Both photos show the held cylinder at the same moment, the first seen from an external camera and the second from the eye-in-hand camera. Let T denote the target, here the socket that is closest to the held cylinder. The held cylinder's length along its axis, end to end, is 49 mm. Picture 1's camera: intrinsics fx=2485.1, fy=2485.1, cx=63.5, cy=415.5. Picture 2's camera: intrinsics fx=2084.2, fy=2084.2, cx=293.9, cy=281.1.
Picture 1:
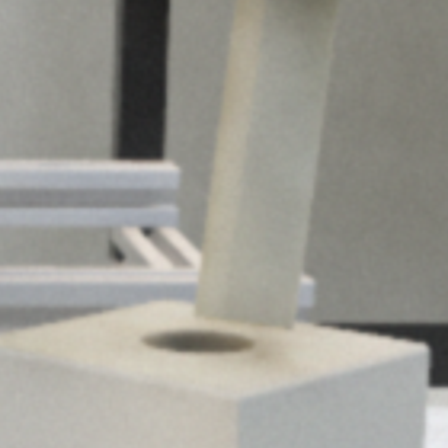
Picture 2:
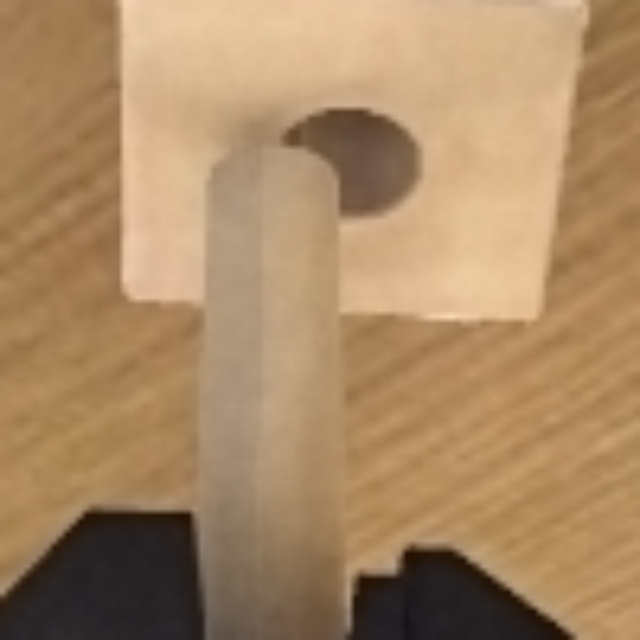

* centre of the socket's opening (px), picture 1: (198, 340)
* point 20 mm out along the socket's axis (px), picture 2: (342, 387)
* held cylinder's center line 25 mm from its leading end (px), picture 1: (282, 35)
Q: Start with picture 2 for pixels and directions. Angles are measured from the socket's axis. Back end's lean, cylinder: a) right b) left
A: a
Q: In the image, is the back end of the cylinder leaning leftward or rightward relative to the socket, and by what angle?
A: Rightward, 2°
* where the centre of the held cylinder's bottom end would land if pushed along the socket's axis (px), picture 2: (274, 159)
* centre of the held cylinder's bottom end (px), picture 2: (272, 182)
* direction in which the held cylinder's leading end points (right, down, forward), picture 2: [0.00, -0.85, 0.53]
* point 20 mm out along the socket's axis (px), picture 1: (207, 113)
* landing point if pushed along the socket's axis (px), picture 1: (242, 349)
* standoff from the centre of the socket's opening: 2.4 mm
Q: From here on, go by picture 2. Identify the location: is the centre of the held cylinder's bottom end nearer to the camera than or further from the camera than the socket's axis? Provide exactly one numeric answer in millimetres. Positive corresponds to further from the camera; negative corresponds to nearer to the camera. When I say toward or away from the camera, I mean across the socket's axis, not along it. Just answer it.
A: -0.4
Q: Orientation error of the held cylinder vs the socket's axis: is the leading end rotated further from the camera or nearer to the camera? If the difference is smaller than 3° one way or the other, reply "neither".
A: nearer
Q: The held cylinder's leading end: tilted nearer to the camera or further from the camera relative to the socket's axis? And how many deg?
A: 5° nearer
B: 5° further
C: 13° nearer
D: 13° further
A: C
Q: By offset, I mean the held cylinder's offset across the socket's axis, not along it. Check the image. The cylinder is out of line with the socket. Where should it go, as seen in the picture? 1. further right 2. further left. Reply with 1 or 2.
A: 1
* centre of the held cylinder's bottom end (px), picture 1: (243, 323)
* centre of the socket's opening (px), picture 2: (347, 166)
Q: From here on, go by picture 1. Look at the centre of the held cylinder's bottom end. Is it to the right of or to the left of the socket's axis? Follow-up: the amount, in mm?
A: right, 3.8 mm
